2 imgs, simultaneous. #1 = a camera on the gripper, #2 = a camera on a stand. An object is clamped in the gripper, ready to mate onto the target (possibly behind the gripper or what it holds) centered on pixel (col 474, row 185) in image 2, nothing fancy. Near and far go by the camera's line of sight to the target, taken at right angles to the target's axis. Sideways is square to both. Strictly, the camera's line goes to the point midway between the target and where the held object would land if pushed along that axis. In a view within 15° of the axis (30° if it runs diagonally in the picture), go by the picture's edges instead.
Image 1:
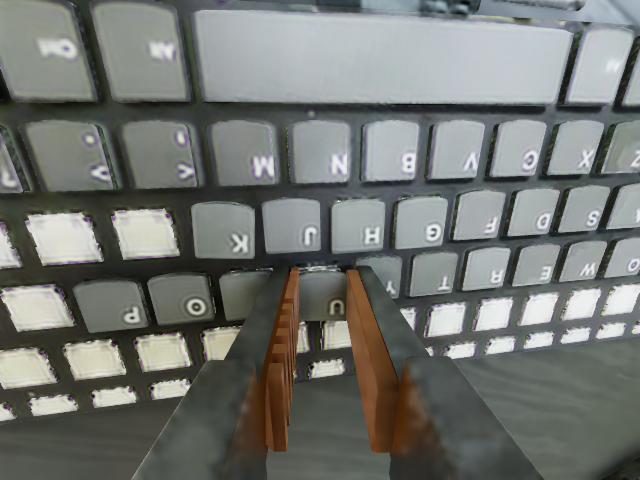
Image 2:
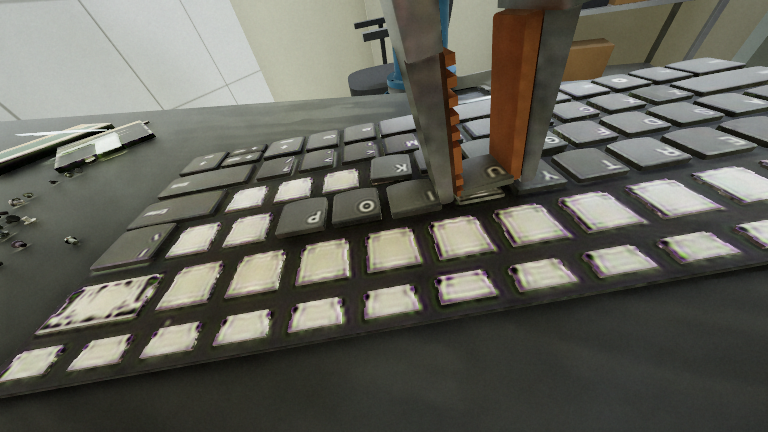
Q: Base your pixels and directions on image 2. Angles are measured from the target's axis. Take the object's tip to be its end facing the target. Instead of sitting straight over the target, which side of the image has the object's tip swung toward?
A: Right
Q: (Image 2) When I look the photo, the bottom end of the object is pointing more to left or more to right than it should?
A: right
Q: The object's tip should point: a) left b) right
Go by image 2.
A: a
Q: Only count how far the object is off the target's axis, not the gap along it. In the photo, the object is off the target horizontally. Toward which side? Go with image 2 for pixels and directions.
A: The right side
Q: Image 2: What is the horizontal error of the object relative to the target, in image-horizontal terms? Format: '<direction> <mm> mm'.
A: right 0.6 mm
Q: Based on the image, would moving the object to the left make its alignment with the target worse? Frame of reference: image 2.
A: No
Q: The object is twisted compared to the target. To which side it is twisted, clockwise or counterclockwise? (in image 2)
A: Clockwise
